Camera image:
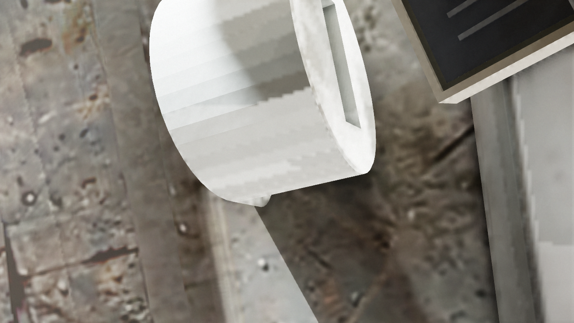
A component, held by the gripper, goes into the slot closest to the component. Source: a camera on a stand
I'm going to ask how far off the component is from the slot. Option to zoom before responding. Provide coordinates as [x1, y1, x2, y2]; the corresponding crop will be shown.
[270, 0, 570, 300]
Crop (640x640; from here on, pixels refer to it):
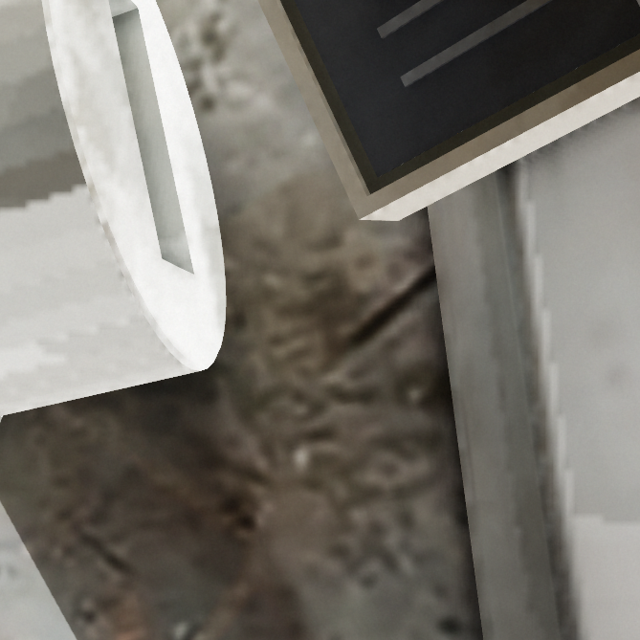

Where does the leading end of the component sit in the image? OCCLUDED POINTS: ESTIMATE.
[318, 89]

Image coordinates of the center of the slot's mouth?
[149, 124]

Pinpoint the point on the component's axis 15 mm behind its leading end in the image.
[418, 27]

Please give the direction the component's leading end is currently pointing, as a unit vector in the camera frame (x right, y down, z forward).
[-0.70, 0.39, 0.60]

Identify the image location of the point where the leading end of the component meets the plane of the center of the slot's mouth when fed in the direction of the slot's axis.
[154, 141]

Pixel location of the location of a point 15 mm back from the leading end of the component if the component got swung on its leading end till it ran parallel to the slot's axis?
[432, 54]

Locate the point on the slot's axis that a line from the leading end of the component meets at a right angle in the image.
[313, 72]

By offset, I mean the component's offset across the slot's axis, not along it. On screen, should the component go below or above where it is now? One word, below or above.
above

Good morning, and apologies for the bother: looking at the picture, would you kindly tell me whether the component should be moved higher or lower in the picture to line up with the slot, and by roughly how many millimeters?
Higher, by 2 mm

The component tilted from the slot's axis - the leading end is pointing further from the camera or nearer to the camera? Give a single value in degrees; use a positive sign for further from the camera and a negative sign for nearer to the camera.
14

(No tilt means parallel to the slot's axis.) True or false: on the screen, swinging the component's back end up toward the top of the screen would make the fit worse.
True

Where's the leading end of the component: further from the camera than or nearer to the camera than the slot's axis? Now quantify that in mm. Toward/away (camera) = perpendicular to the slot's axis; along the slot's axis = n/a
further, 1 mm

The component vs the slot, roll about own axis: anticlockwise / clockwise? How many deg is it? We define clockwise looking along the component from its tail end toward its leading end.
anticlockwise, 3°

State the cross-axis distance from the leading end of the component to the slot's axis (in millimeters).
3 mm
